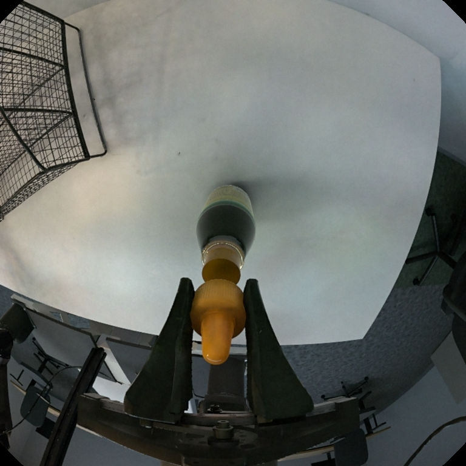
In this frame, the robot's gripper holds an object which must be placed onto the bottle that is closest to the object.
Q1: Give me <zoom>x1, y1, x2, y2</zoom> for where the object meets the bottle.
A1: <zoom>130, 200, 340, 410</zoom>
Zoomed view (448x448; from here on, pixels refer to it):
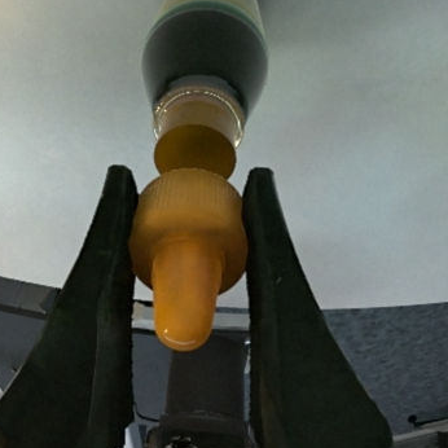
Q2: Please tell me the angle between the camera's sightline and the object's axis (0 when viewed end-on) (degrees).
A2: 33
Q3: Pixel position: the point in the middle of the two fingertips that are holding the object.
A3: (190, 181)
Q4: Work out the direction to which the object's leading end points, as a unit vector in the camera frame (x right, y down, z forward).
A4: [-0.02, -0.26, 0.97]
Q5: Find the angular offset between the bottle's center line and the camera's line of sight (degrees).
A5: 36
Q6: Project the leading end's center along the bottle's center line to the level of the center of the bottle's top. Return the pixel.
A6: (194, 175)
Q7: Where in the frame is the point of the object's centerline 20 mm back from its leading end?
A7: (187, 261)
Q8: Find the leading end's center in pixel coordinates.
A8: (190, 216)
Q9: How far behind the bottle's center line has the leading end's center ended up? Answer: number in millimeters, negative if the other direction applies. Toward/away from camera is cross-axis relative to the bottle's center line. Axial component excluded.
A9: 6.1
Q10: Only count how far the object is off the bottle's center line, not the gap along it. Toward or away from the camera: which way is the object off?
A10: Away from the camera
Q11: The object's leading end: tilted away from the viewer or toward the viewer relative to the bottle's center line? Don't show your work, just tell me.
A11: Away
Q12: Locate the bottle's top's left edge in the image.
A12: (153, 155)
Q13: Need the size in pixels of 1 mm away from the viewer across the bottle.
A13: 2.7
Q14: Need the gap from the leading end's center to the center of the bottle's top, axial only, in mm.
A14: 18.7
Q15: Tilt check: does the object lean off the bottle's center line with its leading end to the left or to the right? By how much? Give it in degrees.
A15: 1° left
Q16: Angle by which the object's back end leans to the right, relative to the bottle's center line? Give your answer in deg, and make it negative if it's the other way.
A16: 1
